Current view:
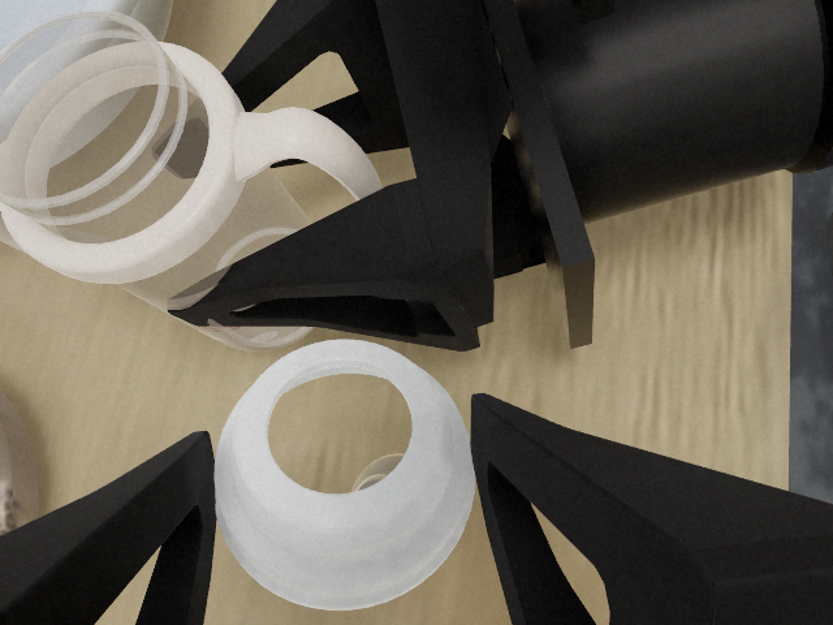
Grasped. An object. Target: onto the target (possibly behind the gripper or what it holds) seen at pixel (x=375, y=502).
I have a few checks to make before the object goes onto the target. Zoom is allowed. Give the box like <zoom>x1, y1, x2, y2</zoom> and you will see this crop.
<zoom>130, 225, 530, 625</zoom>
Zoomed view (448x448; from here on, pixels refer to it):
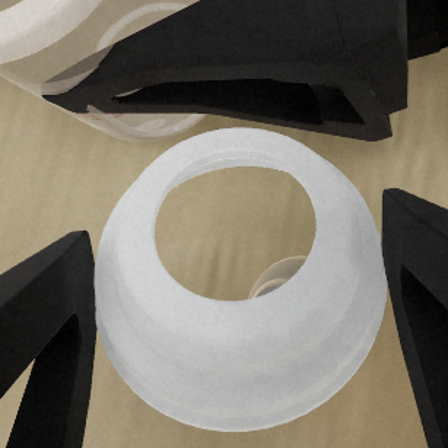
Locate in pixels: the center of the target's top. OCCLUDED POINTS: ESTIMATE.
(274, 310)
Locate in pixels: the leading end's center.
(243, 277)
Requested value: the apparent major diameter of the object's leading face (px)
292
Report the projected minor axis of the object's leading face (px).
274
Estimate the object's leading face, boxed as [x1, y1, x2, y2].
[97, 154, 384, 432]
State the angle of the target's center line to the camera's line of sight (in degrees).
14
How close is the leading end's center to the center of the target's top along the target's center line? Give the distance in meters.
Can't tell exactly when looking along the axis: about 0.0100 to 0.0260 m. A look from the side would help.
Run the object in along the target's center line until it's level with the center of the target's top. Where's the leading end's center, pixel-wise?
(261, 282)
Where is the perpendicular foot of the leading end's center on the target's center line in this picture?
(257, 308)
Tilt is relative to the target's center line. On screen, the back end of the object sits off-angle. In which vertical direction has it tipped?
Up
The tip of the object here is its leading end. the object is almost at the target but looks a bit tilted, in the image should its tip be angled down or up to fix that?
its tip should be angled up.
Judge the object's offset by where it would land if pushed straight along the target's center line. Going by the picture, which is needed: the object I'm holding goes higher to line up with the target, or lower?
lower
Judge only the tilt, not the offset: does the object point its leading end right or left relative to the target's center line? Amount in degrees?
12° left
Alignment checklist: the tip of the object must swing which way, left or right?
right
